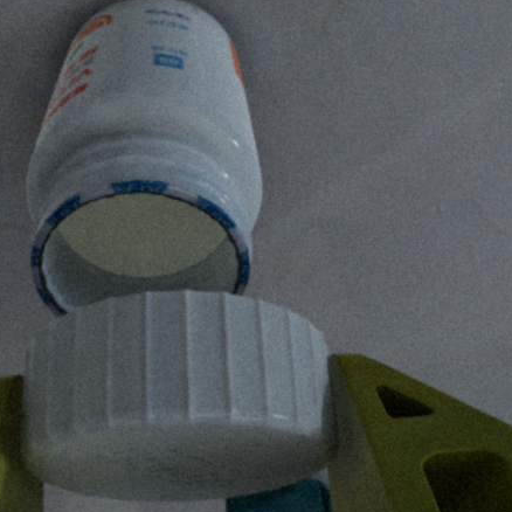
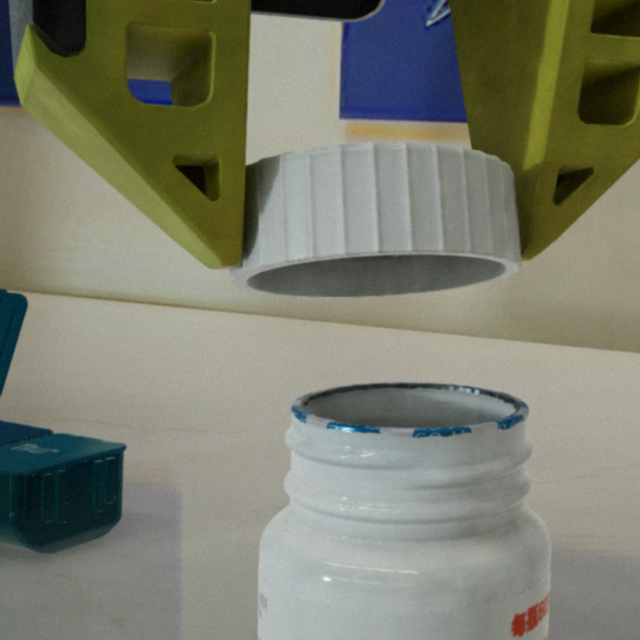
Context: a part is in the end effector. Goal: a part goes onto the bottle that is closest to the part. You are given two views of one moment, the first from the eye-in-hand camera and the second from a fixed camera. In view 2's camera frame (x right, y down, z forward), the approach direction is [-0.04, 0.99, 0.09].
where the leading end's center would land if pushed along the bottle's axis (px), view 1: (175, 272)
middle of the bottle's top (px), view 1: (139, 275)
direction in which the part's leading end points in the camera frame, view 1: [-0.06, -0.90, 0.42]
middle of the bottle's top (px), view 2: (412, 403)
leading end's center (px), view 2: (378, 277)
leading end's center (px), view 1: (176, 364)
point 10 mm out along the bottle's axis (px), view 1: (137, 320)
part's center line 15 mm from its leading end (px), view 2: (373, 178)
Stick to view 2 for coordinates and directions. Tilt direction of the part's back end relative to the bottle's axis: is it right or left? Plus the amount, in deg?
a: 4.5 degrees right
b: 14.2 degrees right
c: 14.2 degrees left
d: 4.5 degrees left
d
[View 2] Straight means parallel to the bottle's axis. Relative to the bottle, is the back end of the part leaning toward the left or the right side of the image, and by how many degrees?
Toward the left side, 4.5 degrees
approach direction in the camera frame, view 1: [-0.08, -0.76, 0.65]
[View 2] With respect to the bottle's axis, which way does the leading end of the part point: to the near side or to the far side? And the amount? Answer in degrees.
near side, 14.9 degrees
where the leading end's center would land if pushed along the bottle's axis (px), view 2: (375, 406)
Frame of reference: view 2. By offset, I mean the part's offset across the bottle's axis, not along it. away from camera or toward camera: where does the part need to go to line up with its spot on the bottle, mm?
away from camera, 2.1 mm
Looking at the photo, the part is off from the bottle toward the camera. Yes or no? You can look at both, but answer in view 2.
Yes
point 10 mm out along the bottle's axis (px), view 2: (413, 337)
